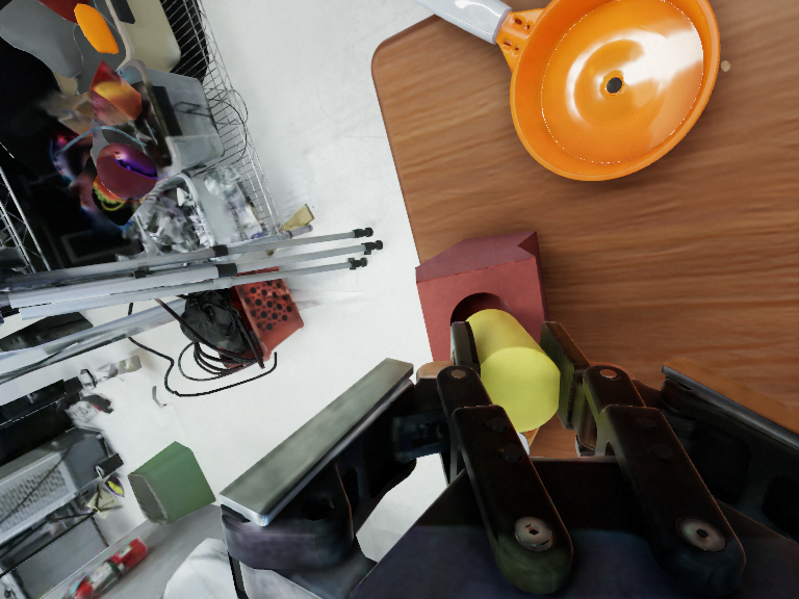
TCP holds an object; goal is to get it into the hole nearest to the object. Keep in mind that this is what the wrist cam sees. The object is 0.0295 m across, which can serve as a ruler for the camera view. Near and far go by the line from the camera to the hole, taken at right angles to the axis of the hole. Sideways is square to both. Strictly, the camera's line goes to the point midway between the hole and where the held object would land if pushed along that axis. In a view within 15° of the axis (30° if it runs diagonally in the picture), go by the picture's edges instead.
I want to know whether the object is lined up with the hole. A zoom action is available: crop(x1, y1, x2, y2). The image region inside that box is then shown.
crop(400, 260, 580, 440)
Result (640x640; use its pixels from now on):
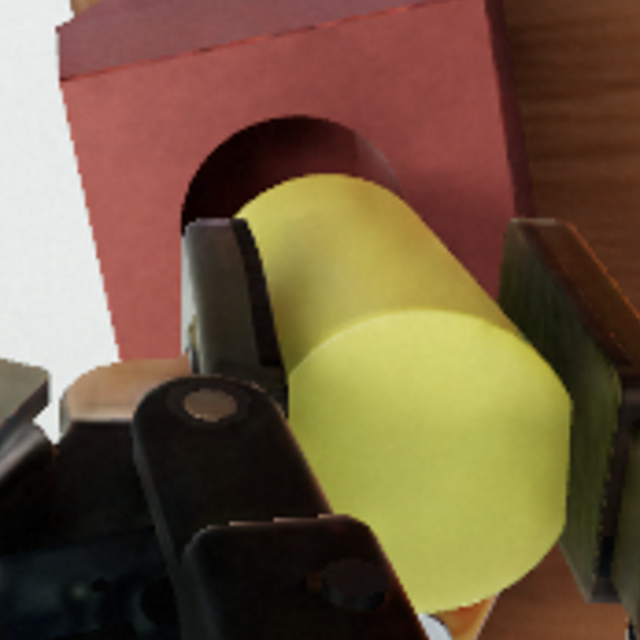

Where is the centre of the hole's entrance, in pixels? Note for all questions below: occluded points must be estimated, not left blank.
[293, 224]

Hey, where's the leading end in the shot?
[324, 286]

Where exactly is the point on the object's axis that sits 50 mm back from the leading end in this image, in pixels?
[399, 428]

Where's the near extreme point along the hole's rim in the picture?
[244, 128]

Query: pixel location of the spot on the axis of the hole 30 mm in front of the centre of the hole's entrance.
[331, 300]

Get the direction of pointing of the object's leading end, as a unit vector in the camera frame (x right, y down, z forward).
[0.05, -0.18, 0.98]

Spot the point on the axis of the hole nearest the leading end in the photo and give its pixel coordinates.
[313, 266]

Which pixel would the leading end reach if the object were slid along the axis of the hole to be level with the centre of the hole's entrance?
[302, 243]

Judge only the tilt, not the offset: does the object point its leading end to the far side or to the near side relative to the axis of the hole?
far side

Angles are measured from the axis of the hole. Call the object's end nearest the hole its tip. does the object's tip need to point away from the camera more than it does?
no

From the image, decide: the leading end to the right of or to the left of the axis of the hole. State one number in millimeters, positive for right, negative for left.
0.0

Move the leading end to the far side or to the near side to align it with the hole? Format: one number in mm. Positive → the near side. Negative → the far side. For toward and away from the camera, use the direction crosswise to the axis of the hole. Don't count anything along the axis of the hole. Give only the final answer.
+3.1

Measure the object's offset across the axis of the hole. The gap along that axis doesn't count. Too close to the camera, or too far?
Too far.
